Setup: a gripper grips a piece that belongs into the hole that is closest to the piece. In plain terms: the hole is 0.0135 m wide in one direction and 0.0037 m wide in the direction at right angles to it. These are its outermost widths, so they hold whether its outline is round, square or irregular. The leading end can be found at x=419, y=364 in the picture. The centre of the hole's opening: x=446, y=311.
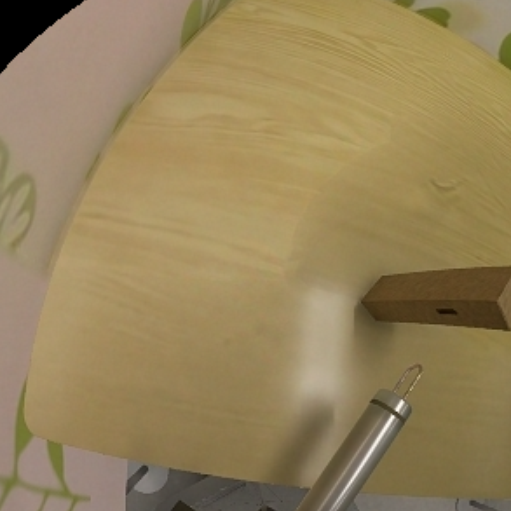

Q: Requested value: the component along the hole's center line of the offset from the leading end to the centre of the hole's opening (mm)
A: 30
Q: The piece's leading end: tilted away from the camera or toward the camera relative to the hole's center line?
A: toward
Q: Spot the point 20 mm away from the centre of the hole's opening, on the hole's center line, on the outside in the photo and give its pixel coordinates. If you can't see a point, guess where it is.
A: x=426, y=340
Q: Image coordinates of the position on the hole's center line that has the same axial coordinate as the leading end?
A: x=416, y=355
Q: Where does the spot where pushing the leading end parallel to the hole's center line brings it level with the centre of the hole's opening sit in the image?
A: x=448, y=321
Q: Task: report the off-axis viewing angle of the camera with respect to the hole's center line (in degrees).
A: 57
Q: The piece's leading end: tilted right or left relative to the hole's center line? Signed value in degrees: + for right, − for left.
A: -1
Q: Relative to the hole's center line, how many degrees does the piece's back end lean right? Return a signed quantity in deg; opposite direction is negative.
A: 1
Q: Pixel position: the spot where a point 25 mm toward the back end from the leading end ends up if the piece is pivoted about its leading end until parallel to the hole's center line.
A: x=390, y=405
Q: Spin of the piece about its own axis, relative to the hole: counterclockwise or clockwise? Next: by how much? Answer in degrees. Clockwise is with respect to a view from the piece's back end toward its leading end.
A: Unclear from this view: probably between 12° clockwise and 21° counterclockwise. A closer look or another angle would help.
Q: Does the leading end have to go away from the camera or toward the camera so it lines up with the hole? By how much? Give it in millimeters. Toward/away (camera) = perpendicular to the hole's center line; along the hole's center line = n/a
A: 6 mm toward
